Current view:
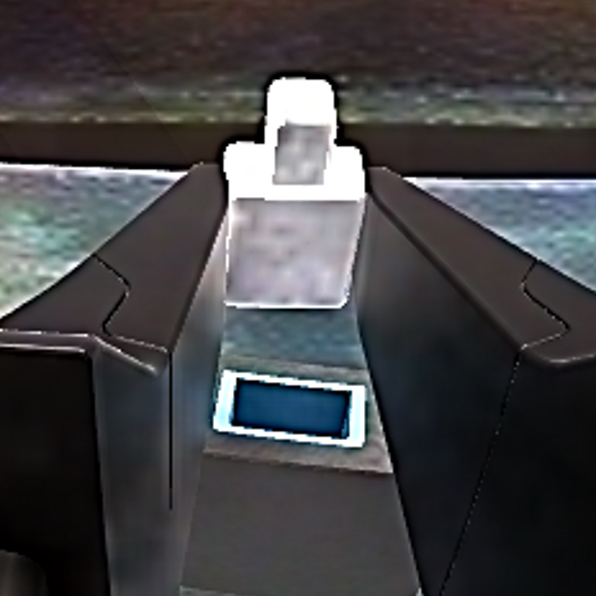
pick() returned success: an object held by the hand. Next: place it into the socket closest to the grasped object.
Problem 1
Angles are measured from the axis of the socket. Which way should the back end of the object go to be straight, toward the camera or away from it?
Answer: Away from the camera, by 9°.
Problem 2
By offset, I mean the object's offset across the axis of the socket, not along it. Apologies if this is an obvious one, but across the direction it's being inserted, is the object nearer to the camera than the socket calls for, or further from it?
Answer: further
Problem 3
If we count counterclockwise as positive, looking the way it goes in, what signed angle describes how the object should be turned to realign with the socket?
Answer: -7°
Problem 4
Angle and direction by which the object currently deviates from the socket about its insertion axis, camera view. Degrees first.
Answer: 7° counterclockwise
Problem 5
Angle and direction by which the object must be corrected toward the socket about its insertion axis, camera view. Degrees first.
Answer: 7° clockwise
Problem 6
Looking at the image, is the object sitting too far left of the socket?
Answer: Yes
